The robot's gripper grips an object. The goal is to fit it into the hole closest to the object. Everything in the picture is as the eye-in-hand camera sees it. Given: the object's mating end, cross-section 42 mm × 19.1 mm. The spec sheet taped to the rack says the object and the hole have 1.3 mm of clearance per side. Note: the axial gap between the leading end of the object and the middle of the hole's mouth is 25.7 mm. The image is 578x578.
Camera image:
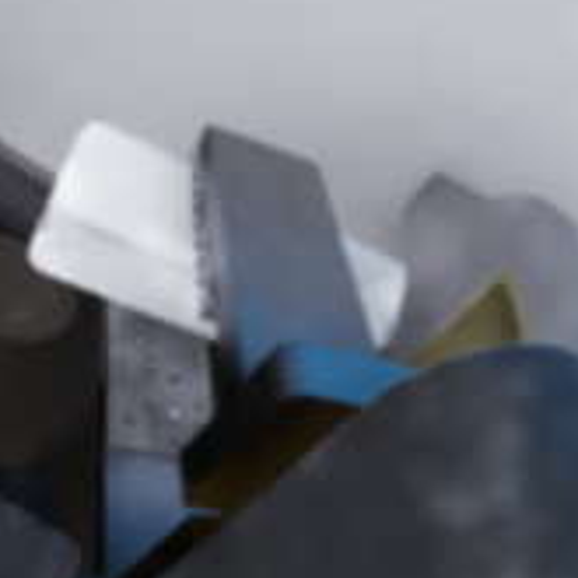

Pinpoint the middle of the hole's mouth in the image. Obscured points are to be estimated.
(450, 365)
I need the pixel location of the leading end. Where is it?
(354, 326)
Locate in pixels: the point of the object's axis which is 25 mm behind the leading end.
(252, 282)
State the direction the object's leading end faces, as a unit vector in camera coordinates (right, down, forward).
[0.87, 0.38, 0.32]
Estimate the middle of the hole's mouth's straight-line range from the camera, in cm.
16.8 cm
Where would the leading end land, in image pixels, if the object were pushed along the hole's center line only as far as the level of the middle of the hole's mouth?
(445, 362)
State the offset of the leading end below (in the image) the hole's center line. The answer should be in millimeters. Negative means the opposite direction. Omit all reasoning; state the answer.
-0.2
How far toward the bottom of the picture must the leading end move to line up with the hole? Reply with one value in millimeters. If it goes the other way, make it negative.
+0.2
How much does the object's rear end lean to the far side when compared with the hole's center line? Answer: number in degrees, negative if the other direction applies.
0
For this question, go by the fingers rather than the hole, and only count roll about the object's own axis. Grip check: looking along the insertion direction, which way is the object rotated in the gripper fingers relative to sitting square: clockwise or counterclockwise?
Clockwise
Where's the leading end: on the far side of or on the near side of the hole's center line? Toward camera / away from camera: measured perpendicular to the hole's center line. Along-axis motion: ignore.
far side
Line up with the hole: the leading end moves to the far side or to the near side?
near side
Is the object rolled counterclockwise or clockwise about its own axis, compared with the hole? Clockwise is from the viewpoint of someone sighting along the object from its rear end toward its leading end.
clockwise
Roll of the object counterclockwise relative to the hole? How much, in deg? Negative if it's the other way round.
-26
